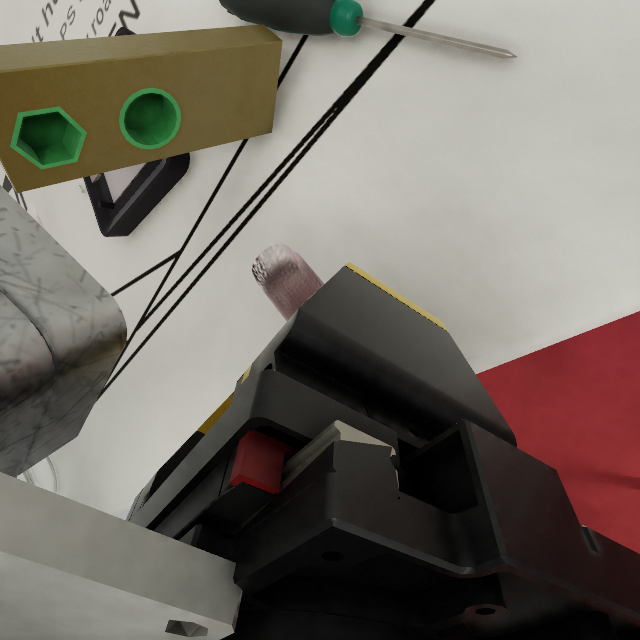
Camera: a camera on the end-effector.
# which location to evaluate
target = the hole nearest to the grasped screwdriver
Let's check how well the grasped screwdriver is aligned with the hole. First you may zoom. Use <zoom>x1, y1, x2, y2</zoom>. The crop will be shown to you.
<zoom>20, 40, 370, 390</zoom>
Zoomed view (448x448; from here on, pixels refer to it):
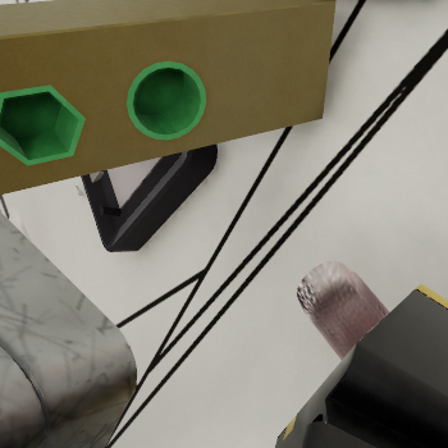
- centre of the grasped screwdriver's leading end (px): (315, 275)
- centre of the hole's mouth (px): (168, 102)
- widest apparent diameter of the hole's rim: 68 px
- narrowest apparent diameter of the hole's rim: 65 px
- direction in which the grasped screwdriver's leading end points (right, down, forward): [-0.62, -0.75, 0.21]
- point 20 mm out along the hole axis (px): (195, 135)
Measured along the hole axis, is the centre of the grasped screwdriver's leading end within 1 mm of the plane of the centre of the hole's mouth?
no
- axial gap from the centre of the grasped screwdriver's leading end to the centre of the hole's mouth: 91.9 mm
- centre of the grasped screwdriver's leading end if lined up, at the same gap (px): (315, 275)
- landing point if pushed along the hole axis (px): (168, 103)
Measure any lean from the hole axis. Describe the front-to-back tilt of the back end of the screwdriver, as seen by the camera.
Leaning away from the camera
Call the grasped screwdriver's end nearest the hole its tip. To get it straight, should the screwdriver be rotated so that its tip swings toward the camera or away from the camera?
Away from the camera
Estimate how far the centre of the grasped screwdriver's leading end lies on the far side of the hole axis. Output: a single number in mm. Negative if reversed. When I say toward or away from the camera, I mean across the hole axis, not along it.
+0.2
